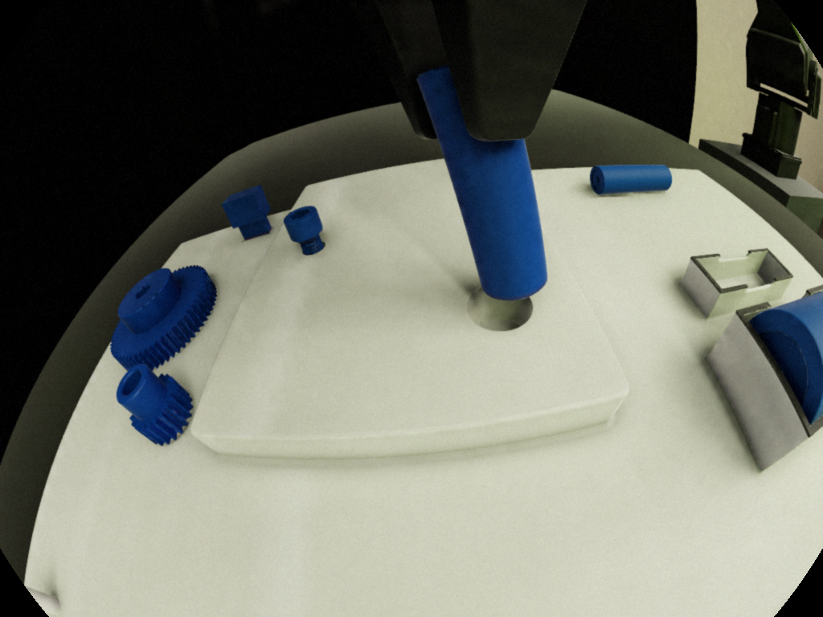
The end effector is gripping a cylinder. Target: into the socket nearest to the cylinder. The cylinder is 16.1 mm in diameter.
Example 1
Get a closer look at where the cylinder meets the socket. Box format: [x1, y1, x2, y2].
[360, 100, 620, 360]
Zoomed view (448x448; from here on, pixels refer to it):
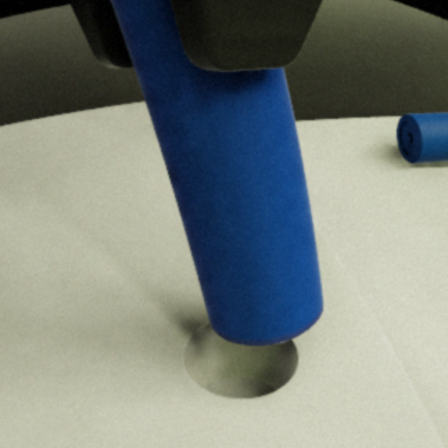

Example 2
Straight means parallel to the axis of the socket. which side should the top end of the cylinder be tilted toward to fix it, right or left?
right

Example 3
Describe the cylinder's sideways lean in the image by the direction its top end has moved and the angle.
Left, 11°

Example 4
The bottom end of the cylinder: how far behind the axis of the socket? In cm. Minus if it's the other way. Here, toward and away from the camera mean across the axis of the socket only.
0.1

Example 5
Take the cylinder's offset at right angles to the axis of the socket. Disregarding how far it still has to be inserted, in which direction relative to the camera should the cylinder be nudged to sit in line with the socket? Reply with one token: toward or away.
toward

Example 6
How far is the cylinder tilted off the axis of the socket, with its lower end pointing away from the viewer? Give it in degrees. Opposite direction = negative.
-4

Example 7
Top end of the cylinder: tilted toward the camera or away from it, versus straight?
Away

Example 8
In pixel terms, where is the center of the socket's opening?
[240, 354]

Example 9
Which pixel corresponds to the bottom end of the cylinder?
[266, 311]

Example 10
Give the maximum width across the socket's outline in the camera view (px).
113

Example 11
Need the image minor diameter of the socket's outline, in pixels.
79

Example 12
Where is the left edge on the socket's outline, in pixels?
[183, 351]

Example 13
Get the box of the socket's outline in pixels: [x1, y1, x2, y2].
[184, 317, 297, 396]

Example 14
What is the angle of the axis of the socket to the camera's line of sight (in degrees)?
46

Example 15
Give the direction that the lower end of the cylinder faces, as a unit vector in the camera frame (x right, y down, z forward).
[0.33, 0.76, 0.56]

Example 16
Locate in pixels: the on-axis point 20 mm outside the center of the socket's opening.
[241, 238]

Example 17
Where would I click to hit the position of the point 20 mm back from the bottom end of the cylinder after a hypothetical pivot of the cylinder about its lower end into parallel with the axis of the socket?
[269, 181]

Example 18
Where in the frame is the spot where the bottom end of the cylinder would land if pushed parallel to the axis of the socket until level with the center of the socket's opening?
[264, 350]

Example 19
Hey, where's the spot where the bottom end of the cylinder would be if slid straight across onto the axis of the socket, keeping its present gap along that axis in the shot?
[241, 315]

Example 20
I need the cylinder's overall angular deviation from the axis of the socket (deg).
12
